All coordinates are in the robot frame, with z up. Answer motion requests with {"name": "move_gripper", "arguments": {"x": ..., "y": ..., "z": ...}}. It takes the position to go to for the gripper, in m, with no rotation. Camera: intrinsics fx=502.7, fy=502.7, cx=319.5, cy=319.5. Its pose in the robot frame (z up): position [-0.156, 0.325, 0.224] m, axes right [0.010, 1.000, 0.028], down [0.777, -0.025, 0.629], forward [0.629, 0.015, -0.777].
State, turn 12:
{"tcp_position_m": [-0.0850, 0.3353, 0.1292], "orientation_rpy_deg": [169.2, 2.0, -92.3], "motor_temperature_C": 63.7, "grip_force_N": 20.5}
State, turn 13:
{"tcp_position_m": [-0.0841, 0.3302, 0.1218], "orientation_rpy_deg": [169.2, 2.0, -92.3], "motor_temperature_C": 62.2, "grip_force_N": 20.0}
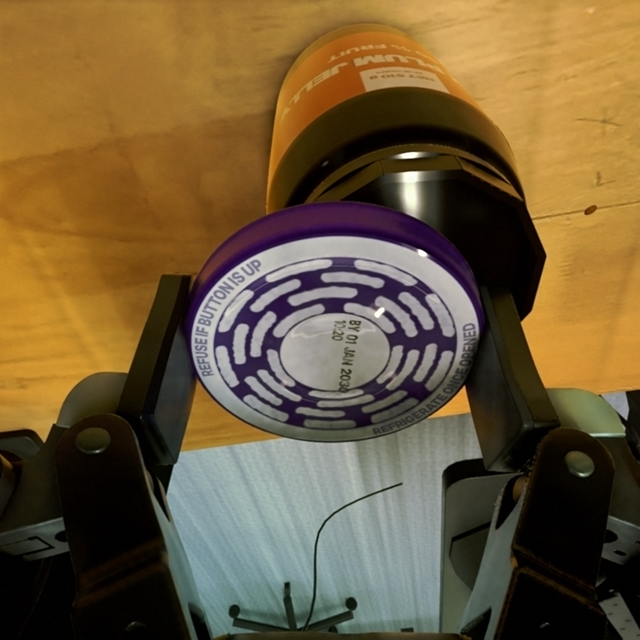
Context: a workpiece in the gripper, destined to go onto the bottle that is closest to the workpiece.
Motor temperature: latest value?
62.2 C
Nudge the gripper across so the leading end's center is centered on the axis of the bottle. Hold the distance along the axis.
{"name": "move_gripper", "arguments": {"x": -0.0914, "y": 0.3487, "z": 0.1218}}
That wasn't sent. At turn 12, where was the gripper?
[-0.0850, 0.3353, 0.1292]
